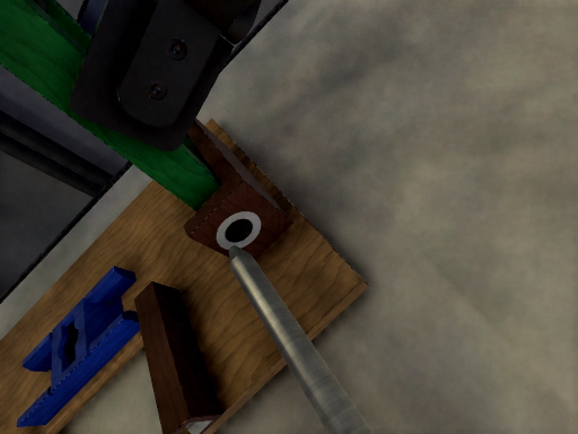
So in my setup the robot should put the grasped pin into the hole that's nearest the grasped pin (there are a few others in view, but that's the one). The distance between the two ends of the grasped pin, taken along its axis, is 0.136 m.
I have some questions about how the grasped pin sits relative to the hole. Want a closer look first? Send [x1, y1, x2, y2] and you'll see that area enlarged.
[140, 210, 270, 340]
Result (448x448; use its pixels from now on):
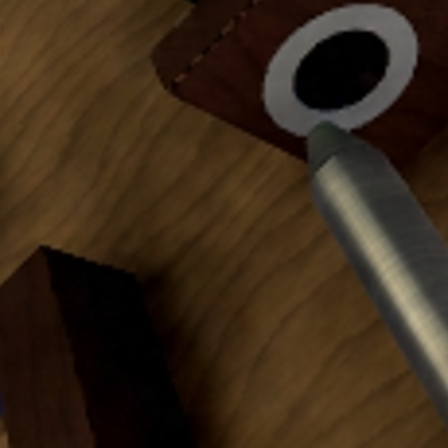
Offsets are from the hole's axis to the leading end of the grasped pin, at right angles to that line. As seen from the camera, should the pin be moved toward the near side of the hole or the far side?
far
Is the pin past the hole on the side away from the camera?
No
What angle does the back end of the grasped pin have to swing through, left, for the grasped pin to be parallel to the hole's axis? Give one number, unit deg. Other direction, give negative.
+1
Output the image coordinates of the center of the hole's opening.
[342, 71]
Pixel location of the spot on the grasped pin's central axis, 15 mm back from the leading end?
[379, 224]
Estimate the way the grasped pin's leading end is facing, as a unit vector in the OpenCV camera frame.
[-0.52, -0.56, 0.64]
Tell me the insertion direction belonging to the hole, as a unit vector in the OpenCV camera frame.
[-0.51, -0.57, 0.65]
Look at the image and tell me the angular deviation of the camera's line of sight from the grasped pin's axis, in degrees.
48
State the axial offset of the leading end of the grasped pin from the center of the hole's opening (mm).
14.0
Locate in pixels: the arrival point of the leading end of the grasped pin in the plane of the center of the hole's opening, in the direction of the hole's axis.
[275, 58]
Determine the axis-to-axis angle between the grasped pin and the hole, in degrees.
1
